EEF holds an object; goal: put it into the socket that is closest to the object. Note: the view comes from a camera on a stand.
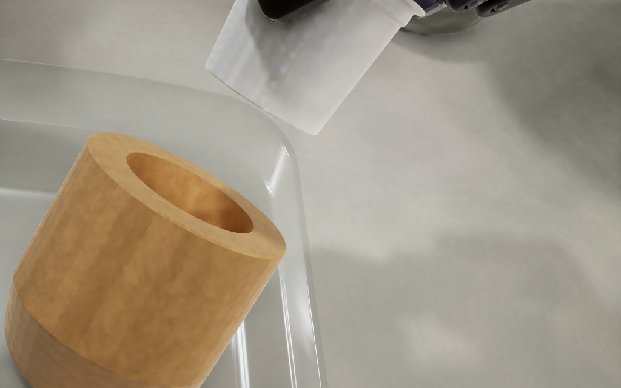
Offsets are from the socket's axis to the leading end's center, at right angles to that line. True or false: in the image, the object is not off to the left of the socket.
True
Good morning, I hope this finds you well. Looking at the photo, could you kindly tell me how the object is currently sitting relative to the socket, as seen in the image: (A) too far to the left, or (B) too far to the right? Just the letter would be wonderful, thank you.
B
